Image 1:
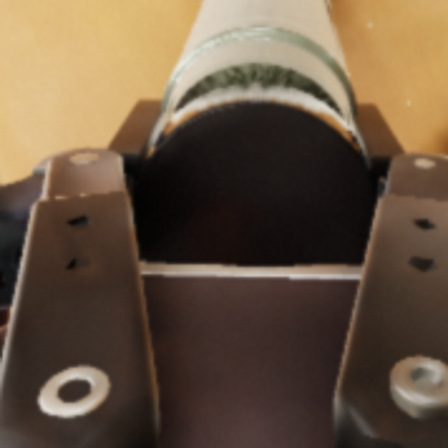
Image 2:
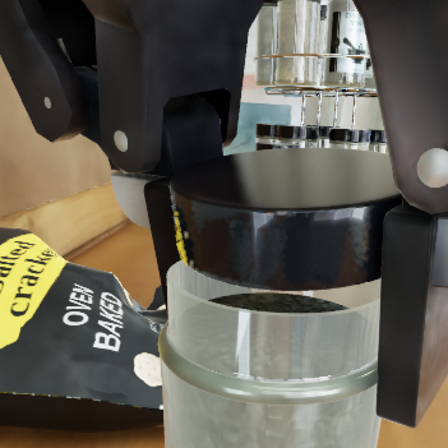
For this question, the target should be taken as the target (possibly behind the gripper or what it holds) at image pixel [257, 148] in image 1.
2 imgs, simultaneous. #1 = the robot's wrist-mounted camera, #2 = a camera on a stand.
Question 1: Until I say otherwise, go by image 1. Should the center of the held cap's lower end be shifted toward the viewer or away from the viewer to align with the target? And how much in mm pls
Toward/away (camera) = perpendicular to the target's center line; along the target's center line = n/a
toward, 6 mm
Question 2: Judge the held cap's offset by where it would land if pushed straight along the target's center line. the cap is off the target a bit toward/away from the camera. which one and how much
away, 6 mm
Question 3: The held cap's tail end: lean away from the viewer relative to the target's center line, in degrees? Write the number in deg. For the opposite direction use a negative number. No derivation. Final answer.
-9
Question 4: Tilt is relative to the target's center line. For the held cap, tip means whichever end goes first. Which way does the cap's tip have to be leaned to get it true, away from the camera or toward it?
Toward
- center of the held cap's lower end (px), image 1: (257, 190)
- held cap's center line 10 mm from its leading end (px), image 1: (255, 213)
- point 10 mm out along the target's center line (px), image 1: (255, 175)
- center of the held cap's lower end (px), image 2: (299, 239)
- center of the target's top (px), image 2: (280, 275)
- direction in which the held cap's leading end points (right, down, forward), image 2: [0.03, 0.86, 0.51]
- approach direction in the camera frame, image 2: [-0.06, 0.92, 0.39]
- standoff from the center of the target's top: 5 mm
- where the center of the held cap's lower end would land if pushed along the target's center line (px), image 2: (297, 267)
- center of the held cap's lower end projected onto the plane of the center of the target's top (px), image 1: (258, 175)
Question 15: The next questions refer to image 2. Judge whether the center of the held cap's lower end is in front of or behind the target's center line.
behind
